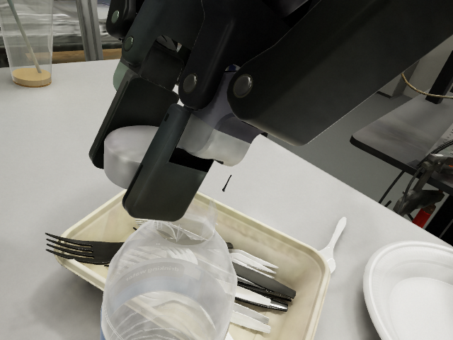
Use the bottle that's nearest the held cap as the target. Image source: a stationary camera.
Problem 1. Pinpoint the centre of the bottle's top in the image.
(188, 205)
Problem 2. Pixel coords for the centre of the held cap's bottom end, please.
(146, 171)
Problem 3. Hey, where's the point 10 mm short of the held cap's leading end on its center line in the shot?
(148, 146)
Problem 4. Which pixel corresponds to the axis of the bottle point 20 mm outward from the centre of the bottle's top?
(196, 163)
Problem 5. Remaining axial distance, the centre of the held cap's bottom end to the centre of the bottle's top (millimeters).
12.3 mm
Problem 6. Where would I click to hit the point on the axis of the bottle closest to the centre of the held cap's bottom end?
(193, 180)
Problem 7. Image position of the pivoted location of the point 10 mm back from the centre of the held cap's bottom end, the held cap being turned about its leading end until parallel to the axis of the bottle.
(148, 147)
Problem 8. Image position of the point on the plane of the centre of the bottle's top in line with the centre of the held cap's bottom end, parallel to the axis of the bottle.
(143, 196)
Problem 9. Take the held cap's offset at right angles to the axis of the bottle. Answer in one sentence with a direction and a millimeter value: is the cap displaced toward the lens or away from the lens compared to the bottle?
It is displaced 1.6 mm away from the lens.
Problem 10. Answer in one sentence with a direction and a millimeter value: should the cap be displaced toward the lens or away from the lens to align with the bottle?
It should be displaced 1.6 mm toward the lens.
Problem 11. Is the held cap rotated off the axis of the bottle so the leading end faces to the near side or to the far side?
Near side
